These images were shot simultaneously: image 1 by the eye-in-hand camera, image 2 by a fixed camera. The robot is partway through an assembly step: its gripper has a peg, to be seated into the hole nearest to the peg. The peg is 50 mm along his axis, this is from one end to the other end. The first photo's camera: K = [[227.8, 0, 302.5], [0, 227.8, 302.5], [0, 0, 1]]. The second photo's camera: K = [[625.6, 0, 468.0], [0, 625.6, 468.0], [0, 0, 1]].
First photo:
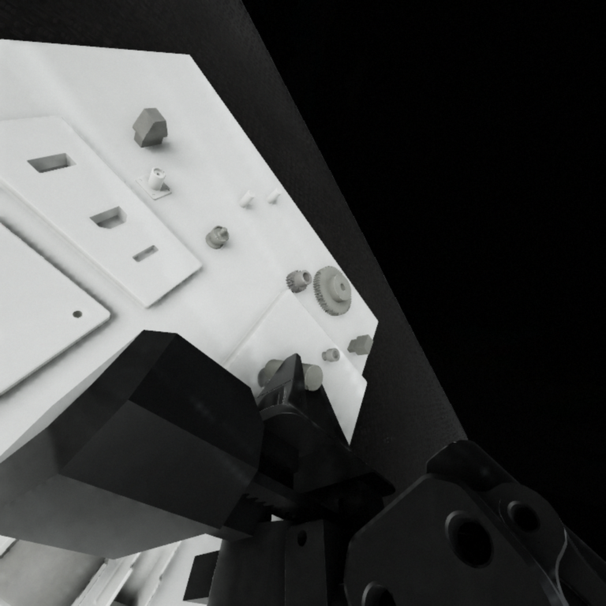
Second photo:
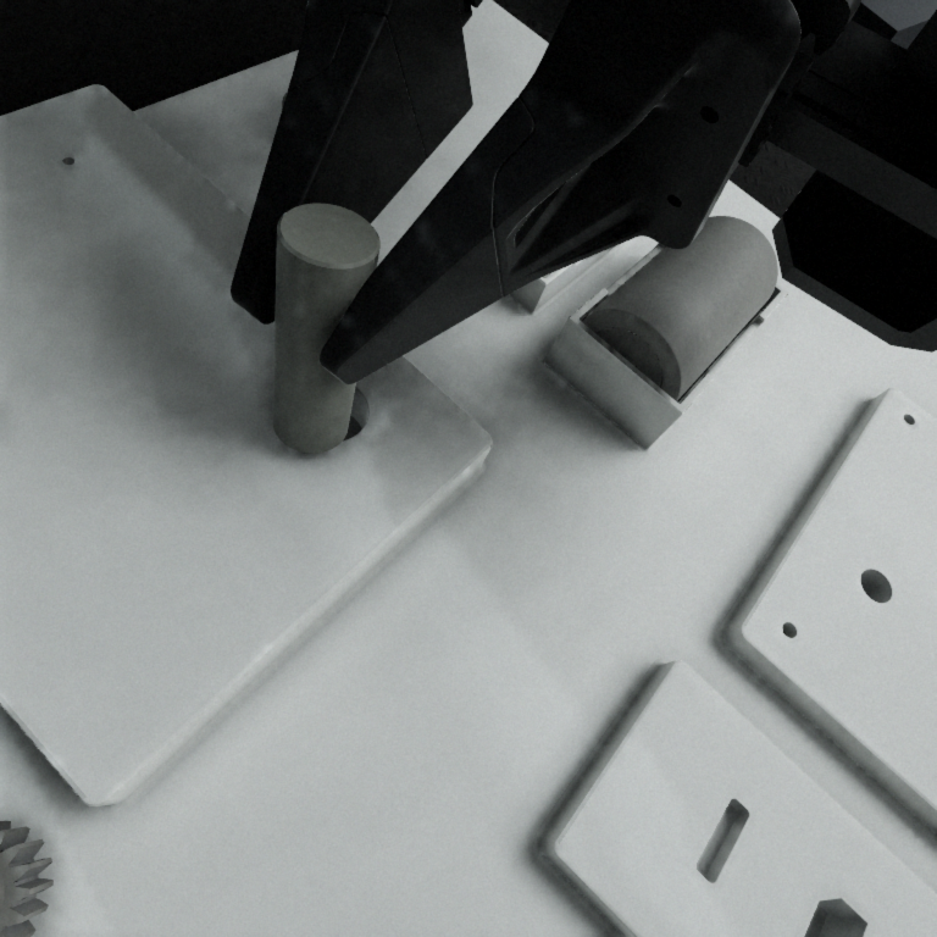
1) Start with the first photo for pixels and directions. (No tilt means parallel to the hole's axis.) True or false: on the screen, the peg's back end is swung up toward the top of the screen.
False
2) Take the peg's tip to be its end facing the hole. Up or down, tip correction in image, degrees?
Down 9°
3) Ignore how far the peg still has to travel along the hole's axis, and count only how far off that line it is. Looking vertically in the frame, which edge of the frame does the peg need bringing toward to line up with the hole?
The bottom edge
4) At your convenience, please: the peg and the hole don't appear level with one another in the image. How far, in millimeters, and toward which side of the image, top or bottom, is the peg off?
Toward the top, 6 mm
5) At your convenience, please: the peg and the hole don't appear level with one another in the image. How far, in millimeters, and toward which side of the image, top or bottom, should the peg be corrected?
Toward the bottom, 6 mm
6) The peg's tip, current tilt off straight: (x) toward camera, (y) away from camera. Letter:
y
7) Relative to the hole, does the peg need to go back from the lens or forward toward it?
Forward toward the lens, 4 mm.
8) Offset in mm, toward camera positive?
-4 mm
